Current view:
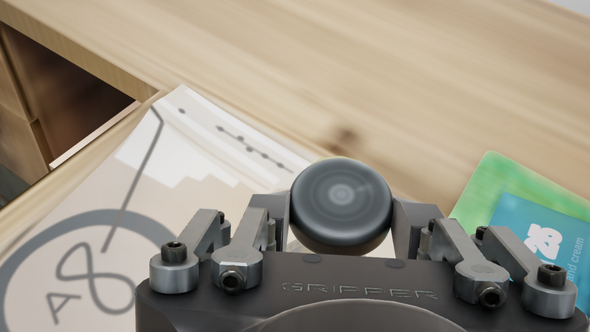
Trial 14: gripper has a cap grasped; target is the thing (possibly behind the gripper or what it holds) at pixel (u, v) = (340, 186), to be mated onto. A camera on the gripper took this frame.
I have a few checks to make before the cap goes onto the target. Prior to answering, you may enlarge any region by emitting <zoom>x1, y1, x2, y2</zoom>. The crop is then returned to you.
<zoom>180, 62, 450, 332</zoom>
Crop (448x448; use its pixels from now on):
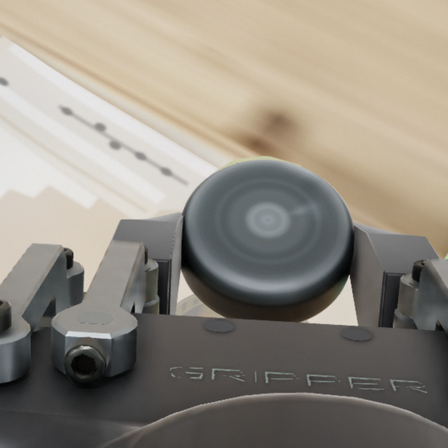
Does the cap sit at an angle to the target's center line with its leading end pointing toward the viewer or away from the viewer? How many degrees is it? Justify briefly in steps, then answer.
If it were straight, the cap would be seen about 37° from end-on
It's seen about 34° from end-on
Its upper end leans 37 - 34 = 3° toward the viewer, so its leading end points away from the viewer
So: 3 degrees away
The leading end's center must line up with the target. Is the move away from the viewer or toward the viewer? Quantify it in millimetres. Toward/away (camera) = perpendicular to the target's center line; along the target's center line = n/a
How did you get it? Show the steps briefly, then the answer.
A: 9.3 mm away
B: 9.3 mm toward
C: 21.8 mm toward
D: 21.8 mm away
Leading end at (264, 253), target at (267, 206)
Gap along the axis ≈ 8.9 mm
Pushed straight on, it lands at (260, 274)
Its miss has a component of 68.3 px toward the viewer
Scale that way ≈ 3.13 px/mm
Offset = 68.3 / 3.13 = 21.8 mm
So: D
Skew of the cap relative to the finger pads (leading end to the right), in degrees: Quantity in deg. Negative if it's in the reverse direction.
0
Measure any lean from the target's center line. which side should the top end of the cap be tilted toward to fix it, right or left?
right
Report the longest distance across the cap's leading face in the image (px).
173
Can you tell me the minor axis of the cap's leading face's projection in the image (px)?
143
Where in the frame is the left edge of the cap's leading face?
(180, 238)
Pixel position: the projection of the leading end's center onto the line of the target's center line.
(271, 184)
